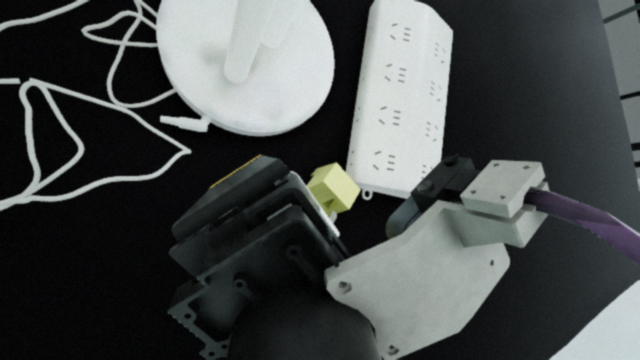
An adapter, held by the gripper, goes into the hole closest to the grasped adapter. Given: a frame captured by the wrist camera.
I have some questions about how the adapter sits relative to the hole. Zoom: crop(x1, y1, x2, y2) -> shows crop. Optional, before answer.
crop(280, 140, 380, 240)
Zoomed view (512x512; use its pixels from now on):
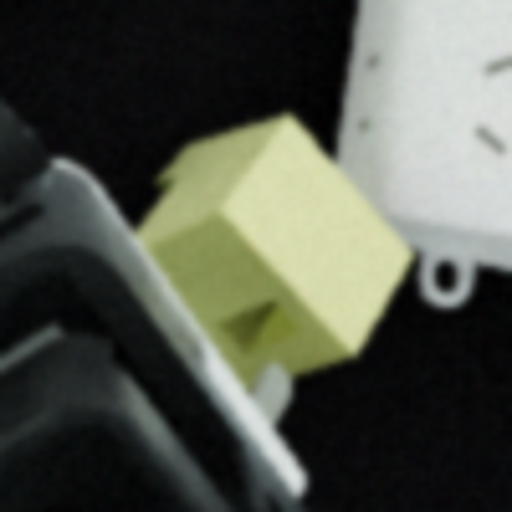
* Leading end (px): (250, 378)
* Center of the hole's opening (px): (259, 327)
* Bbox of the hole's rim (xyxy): [216, 299, 303, 353]
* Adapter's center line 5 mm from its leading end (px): (238, 400)
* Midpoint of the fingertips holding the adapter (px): (76, 418)
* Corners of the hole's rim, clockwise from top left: (216, 323), (273, 299), (303, 331), (245, 353)
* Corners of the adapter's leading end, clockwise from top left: (207, 369), (275, 357), (295, 386), (227, 397)
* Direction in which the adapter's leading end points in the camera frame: [0.41, -0.61, 0.68]
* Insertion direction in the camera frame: [0.47, -0.63, 0.62]
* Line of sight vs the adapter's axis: 52°
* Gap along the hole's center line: 9.3 mm
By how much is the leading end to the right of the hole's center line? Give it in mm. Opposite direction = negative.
3.2
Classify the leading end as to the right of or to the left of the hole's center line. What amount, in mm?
3.2 mm right
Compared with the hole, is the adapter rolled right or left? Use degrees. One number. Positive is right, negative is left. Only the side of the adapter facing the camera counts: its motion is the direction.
12
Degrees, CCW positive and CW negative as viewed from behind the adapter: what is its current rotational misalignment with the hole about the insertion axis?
-12°
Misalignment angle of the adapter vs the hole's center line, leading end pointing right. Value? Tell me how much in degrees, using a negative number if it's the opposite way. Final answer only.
-2
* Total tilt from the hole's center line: 4°
